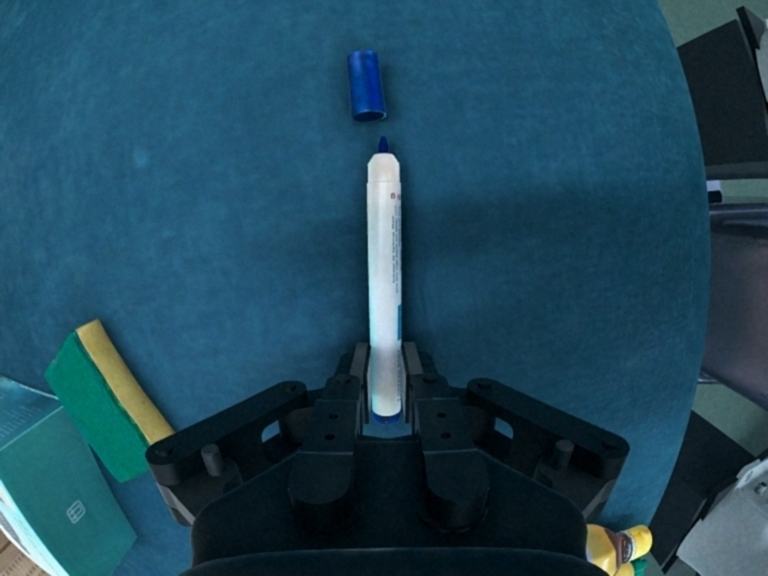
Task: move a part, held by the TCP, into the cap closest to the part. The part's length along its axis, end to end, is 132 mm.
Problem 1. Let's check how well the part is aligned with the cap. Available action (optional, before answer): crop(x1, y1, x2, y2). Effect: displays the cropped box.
crop(330, 110, 440, 220)
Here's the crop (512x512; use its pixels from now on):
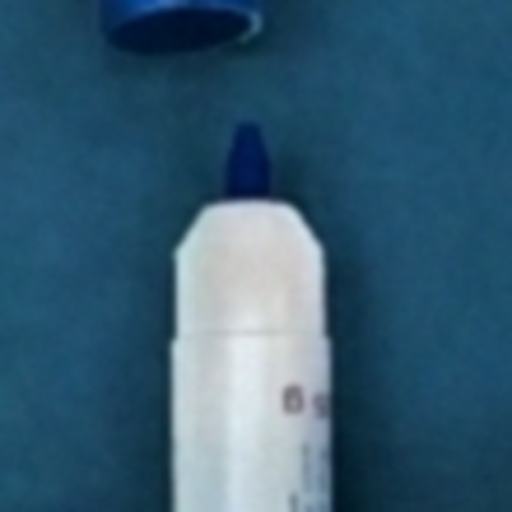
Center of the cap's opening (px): (180, 31)
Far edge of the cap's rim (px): (183, 52)
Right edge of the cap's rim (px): (255, 23)
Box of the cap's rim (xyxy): [105, 7, 254, 54]
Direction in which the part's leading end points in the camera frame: [-0.01, -0.98, -0.21]
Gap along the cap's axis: 10 mm
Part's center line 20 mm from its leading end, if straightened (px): (271, 337)
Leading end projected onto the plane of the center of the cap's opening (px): (236, 24)
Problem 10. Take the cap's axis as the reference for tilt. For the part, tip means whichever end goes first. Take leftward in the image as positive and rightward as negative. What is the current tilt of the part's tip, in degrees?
-5°
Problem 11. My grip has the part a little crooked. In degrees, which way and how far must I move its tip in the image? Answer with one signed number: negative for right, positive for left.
5°
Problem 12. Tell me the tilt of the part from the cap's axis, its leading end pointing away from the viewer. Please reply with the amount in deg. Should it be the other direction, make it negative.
-1
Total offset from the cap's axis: 5 mm
